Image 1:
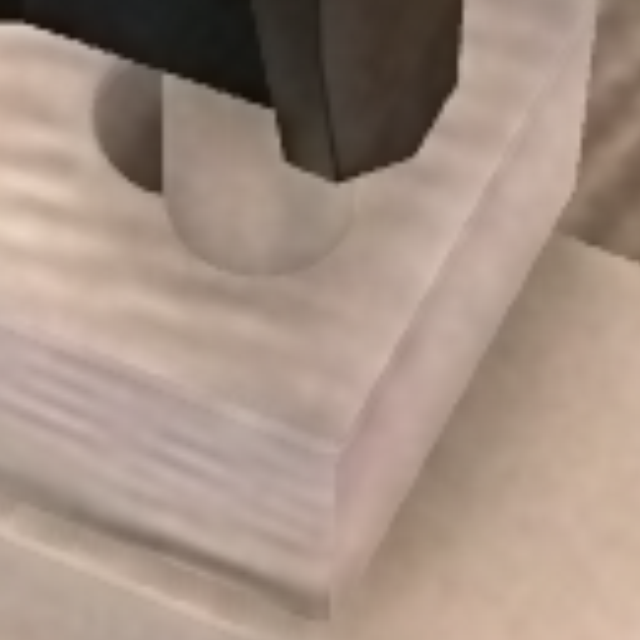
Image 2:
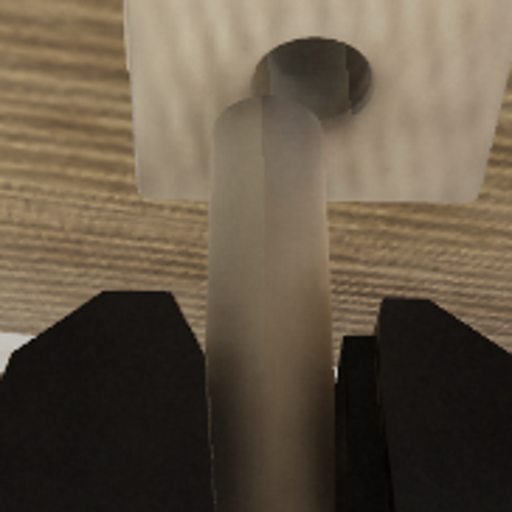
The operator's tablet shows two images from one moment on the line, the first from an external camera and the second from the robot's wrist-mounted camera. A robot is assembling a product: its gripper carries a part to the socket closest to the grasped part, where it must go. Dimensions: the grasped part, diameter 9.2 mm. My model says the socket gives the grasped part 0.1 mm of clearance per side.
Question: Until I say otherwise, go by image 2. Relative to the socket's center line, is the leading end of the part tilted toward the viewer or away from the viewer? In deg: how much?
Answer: 1 deg toward
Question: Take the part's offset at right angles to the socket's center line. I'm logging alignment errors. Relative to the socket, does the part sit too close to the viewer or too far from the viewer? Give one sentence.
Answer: It sits too far from the viewer.
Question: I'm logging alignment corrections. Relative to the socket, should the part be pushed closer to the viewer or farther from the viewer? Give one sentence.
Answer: It should be pushed closer to the viewer.
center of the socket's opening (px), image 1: [195, 112]
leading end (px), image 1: [261, 200]
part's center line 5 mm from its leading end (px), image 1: [263, 138]
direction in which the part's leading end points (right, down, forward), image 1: [0.07, 0.51, 0.86]
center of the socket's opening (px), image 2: [313, 86]
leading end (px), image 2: [267, 132]
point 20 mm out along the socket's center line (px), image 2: [323, 281]
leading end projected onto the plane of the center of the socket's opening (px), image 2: [267, 130]
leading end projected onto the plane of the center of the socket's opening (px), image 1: [261, 203]
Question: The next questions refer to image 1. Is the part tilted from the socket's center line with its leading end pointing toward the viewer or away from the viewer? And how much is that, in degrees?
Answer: 1 deg away
